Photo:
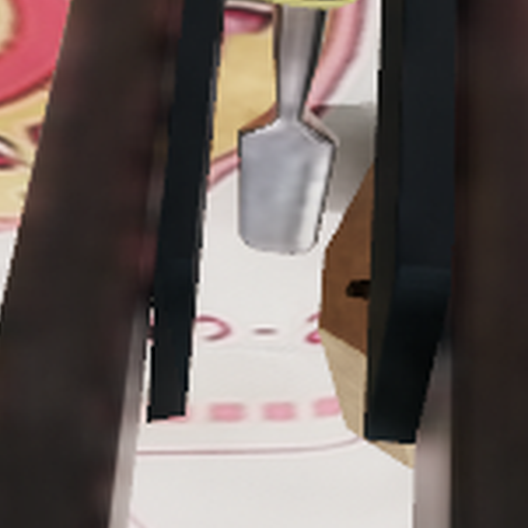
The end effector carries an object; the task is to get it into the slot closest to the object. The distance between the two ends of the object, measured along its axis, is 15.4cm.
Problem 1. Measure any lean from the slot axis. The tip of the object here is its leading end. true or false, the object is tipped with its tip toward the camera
false
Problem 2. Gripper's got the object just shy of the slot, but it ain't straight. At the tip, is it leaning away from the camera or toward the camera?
Away
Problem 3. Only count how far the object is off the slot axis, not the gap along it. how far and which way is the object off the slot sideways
9.3 mm left
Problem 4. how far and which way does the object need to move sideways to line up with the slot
9.3 mm right
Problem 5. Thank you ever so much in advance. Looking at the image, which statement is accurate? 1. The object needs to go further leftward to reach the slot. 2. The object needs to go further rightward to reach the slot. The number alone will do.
2
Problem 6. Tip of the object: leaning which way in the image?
Left
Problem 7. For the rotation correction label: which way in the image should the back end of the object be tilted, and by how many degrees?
Left, 10°
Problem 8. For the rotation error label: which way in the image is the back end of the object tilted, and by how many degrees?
Right, 10°
